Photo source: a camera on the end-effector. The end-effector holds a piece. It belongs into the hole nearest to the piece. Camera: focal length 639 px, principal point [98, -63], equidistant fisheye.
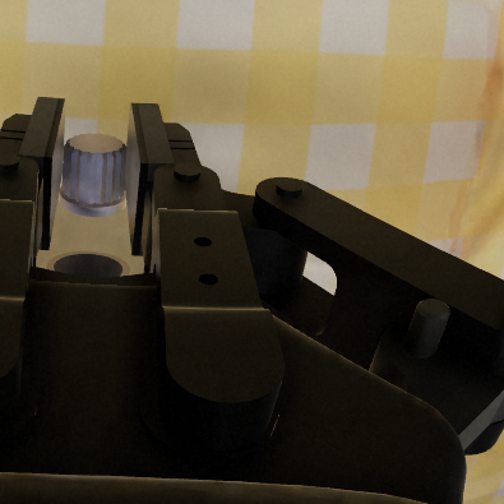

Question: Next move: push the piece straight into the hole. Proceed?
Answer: No. Swing the piece's tail end 6° away from the viewer, pivoting on its leading end. Then slide it straight in.

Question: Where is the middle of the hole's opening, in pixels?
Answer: [88, 267]

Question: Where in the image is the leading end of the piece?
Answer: [92, 201]

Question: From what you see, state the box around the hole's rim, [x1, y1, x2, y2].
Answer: [53, 253, 122, 283]

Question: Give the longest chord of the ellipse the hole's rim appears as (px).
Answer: 69 px

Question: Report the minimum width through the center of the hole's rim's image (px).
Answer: 29 px

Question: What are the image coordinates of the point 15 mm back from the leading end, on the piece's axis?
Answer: [95, 147]

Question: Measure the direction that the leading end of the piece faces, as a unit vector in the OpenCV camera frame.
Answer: [-0.05, 1.00, 0.05]

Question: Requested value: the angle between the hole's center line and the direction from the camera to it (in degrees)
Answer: 64°

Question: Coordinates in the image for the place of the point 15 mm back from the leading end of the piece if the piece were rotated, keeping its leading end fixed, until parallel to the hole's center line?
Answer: [95, 145]

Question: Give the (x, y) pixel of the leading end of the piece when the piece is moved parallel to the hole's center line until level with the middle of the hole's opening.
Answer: [89, 268]

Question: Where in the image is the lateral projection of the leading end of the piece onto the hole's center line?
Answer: [91, 200]
